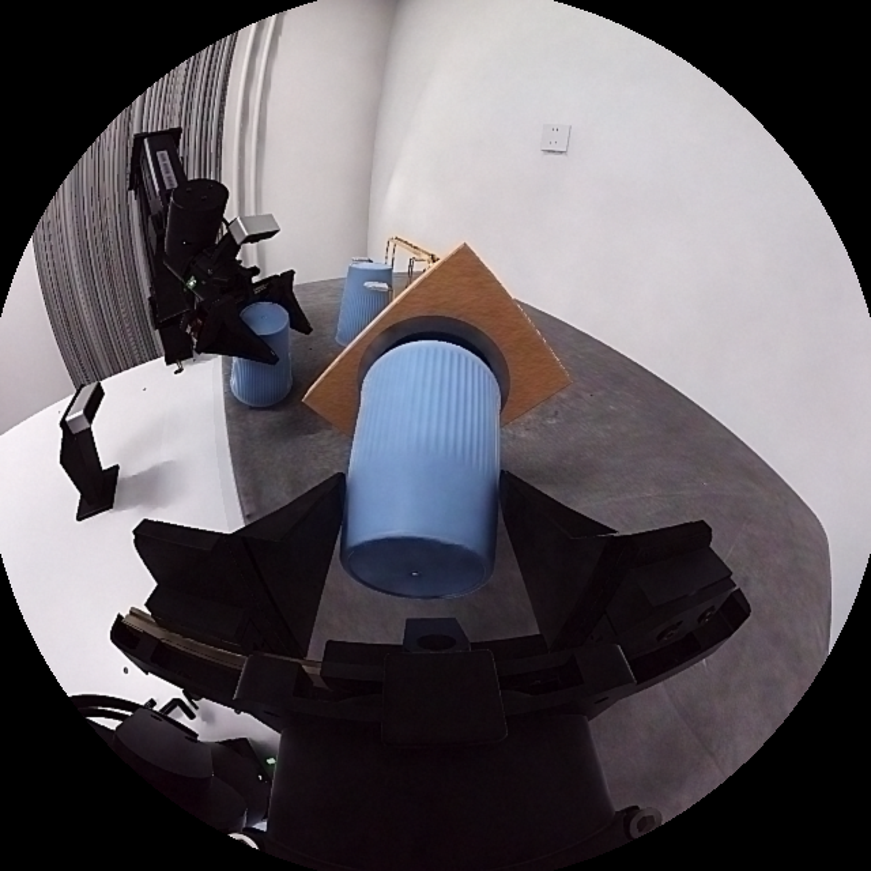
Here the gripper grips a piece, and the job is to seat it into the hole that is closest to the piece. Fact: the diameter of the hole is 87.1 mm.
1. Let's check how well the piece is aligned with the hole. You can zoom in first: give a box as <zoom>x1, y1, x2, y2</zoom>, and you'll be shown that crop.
<zoom>180, 250, 650, 720</zoom>
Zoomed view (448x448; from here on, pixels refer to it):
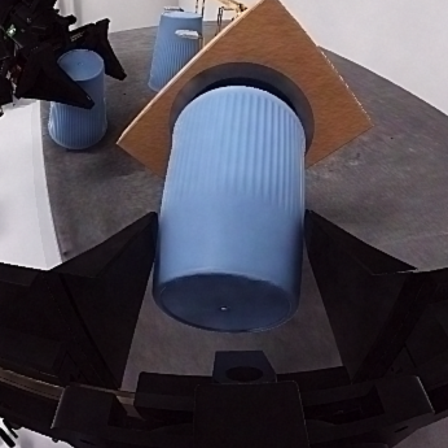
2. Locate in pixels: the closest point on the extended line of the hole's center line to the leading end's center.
x=238, y=159
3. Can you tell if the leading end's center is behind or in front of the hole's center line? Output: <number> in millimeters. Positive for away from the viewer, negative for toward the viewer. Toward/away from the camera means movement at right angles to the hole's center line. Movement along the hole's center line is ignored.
-9.4
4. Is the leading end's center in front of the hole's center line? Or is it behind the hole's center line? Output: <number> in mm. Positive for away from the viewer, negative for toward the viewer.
-9.4
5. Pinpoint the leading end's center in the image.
x=238, y=147
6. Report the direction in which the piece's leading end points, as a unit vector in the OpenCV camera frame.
[0.04, -0.64, 0.76]
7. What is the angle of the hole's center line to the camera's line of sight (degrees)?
32°
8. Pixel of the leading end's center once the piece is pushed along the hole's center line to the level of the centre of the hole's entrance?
x=240, y=121
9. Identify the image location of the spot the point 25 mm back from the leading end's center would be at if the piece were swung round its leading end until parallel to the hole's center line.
x=236, y=172
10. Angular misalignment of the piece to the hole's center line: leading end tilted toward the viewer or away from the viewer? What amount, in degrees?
Away, 1°
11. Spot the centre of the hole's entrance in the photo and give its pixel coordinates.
x=241, y=132
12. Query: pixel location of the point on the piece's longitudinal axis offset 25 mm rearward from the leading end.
x=236, y=172
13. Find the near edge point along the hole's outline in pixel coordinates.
x=245, y=77
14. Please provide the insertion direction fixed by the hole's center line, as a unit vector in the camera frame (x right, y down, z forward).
[0.04, -0.65, 0.76]
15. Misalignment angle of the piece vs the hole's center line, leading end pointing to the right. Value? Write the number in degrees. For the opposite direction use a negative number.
0
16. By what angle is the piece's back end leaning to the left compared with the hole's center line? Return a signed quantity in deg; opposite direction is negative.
0
